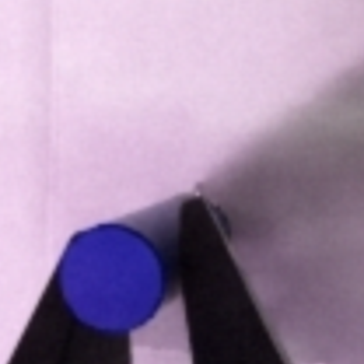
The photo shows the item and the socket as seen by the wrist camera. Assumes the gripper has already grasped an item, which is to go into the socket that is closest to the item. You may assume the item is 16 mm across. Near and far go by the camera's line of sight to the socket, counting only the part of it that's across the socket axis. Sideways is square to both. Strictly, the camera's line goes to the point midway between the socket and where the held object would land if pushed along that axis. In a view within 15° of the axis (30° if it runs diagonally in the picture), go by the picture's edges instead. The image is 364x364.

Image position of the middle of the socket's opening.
(189, 234)
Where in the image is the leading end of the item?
(188, 235)
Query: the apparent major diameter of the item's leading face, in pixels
83
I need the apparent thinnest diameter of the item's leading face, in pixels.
80
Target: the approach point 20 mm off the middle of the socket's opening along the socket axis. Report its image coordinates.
(161, 249)
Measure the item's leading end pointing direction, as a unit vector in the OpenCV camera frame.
[0.27, -0.08, 0.96]
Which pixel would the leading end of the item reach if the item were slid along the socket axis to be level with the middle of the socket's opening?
(199, 230)
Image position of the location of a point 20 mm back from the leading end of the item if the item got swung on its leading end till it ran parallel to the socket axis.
(157, 250)
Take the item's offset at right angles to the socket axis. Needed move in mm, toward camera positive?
-2.3 mm
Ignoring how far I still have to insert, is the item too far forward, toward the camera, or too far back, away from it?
It's too far forward.
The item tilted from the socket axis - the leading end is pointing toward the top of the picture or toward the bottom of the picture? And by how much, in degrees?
1 deg up
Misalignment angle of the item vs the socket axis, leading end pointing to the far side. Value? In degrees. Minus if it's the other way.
+2
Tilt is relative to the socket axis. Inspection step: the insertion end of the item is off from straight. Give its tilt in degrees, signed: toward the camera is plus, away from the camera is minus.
-2°
